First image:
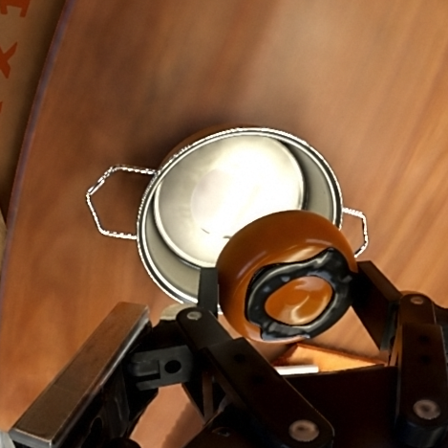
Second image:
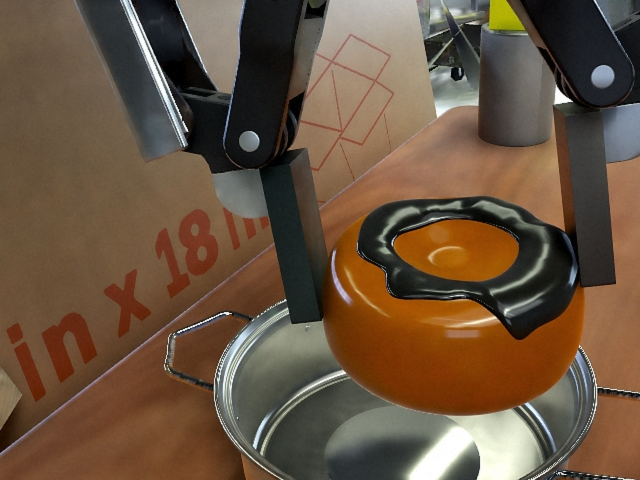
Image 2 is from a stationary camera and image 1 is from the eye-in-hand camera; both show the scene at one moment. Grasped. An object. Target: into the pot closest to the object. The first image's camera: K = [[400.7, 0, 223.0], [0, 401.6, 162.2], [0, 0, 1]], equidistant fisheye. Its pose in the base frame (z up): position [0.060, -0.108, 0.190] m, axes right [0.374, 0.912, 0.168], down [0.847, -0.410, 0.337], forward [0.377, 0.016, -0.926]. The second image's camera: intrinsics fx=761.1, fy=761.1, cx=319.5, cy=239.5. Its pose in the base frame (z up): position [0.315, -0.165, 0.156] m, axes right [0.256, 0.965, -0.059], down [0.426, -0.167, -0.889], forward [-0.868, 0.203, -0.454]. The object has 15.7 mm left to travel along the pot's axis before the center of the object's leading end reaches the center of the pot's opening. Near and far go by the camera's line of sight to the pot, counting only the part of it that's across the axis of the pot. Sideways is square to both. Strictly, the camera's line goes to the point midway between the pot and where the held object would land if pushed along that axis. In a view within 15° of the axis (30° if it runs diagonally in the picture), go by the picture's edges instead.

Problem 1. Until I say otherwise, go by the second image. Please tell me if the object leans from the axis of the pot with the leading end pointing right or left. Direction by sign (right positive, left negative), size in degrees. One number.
-1

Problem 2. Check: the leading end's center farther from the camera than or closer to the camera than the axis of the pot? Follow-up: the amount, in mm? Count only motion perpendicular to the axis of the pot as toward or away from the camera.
9 mm closer

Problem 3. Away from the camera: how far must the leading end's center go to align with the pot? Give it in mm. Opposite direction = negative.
9

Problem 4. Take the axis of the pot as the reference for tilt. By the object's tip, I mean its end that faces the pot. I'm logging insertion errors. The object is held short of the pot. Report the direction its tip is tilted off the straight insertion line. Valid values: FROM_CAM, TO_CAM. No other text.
FROM_CAM

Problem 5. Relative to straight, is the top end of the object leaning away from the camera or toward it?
It leans 4 degrees toward the camera.
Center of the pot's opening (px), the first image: (244, 232)
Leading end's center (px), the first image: (278, 263)
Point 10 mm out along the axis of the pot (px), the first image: (249, 243)
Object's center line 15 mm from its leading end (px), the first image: (289, 285)
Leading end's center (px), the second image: (448, 336)
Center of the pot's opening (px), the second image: (399, 365)
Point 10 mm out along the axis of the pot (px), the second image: (399, 334)
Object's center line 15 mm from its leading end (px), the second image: (450, 285)
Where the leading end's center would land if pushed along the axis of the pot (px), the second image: (447, 387)
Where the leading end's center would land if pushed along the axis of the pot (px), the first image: (269, 245)

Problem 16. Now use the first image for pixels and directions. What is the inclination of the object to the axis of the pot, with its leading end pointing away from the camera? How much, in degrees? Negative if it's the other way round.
-4
